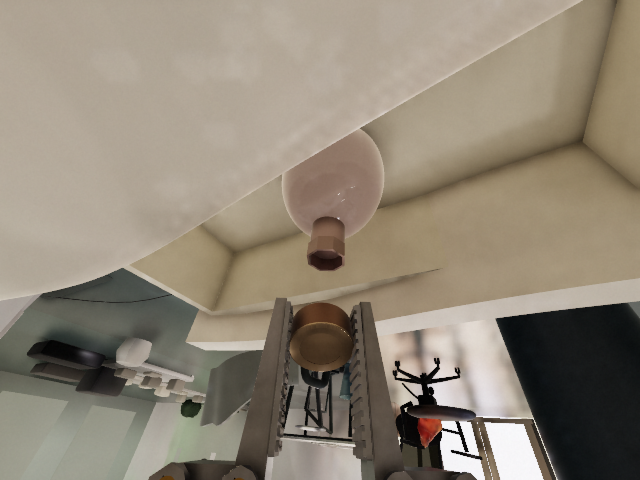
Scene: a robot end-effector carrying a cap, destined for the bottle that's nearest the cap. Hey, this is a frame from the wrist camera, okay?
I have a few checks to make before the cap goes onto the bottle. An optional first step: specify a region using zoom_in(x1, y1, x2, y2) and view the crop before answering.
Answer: zoom_in(240, 230, 400, 390)
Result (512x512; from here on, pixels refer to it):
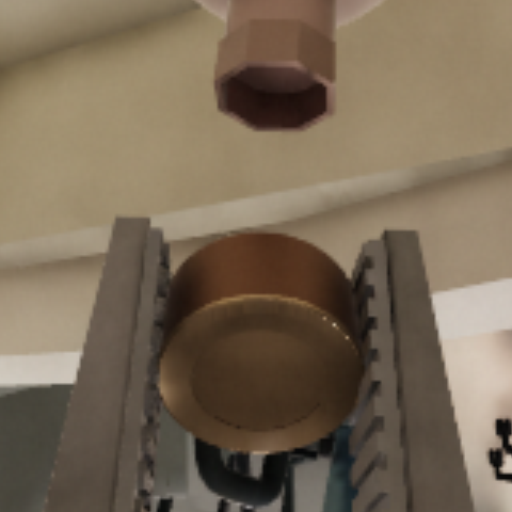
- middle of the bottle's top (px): (274, 98)
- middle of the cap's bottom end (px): (259, 306)
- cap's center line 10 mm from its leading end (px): (260, 356)
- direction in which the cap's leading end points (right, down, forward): [0.00, -0.40, 0.92]
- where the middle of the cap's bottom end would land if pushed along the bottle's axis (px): (276, 97)
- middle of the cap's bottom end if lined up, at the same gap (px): (257, 307)
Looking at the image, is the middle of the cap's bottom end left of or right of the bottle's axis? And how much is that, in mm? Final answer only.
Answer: 0.4 mm right
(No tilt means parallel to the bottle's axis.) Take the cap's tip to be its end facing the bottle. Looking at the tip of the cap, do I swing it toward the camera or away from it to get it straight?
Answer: Toward
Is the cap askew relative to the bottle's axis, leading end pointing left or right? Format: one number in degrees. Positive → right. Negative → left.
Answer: -4
